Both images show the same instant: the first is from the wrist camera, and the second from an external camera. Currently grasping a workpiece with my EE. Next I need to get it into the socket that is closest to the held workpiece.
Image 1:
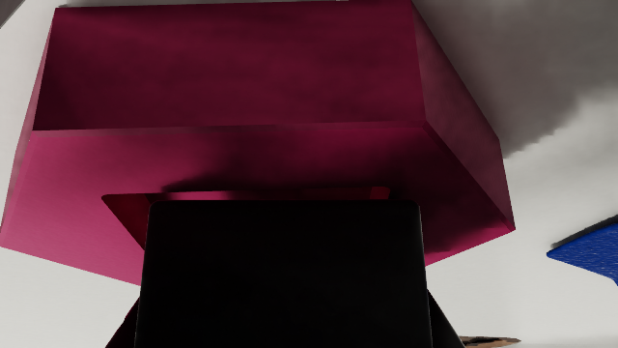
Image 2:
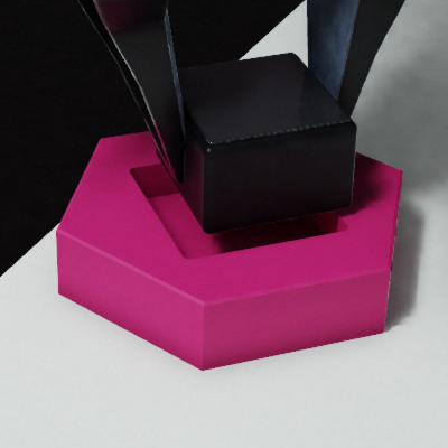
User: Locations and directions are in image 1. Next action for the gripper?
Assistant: Move the workpiece 6.5 mm left and 5.2 mm away from the camera. Then guide it straight in.
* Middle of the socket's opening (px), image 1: (257, 239)
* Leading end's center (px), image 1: (287, 240)
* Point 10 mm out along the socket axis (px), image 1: (257, 283)
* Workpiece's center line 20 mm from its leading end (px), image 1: (286, 336)
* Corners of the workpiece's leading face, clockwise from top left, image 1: (147, 196), (420, 195), (384, 270), (194, 271)
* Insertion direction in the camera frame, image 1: [-0.03, -0.91, 0.42]
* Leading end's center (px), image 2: (251, 182)
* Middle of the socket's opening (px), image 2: (236, 198)
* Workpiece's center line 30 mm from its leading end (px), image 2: (253, 97)
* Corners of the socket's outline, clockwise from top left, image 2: (127, 168), (281, 143), (350, 229), (185, 260)
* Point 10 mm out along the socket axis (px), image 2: (237, 170)
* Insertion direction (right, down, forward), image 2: [-0.03, 0.83, 0.56]
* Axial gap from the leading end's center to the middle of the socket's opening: 2.0 mm
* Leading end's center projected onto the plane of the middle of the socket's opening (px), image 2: (250, 187)
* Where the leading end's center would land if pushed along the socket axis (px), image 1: (287, 231)

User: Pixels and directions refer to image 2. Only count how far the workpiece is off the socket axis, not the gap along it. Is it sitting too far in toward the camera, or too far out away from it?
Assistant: Too far out away from it

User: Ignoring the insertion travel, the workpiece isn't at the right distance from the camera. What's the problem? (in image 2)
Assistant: It's too far from the camera.
